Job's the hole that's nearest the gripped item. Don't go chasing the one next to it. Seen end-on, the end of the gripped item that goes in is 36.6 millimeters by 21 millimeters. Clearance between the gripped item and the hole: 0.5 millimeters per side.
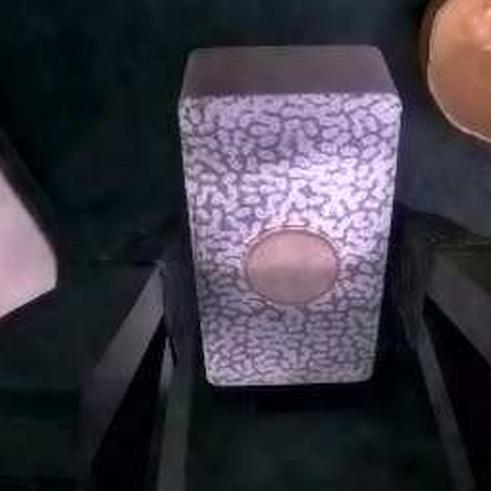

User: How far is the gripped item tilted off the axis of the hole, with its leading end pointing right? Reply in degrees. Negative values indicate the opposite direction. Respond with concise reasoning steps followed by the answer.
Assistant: Leading end at (288, 350)
50 mm back along its center line: (289, 168)
If it were straight, that would be at (286, 154)
The difference has a component of 4.3 px right
At about 5.29 px/mm, that's 4.3 / 5.29 = 0.8 mm
Its rear end leans asin(0.8 / 50) = 1° that way, so its leading end points left
So: -1
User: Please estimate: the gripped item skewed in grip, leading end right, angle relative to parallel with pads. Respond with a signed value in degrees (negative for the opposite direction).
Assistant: 0
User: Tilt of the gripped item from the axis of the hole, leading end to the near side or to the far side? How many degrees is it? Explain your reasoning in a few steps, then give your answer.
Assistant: If it were straight, the gripped item would be seen about 48° from end-on
It's seen about 42° from end-on
Its rear end leans 48 - 42 = 6° to the near side, so its leading end points to the far side
So: Far side, 6°
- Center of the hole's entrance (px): (331, 375)
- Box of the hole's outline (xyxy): [251, 341, 417, 412]
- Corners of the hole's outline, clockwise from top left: (251, 348), (400, 341), (417, 403), (252, 412)
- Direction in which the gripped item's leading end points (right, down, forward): [0.02, 0.80, 0.60]
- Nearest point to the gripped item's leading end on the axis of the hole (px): (332, 349)
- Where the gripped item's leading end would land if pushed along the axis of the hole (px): (288, 376)
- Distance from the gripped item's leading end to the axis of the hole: 10.2 mm
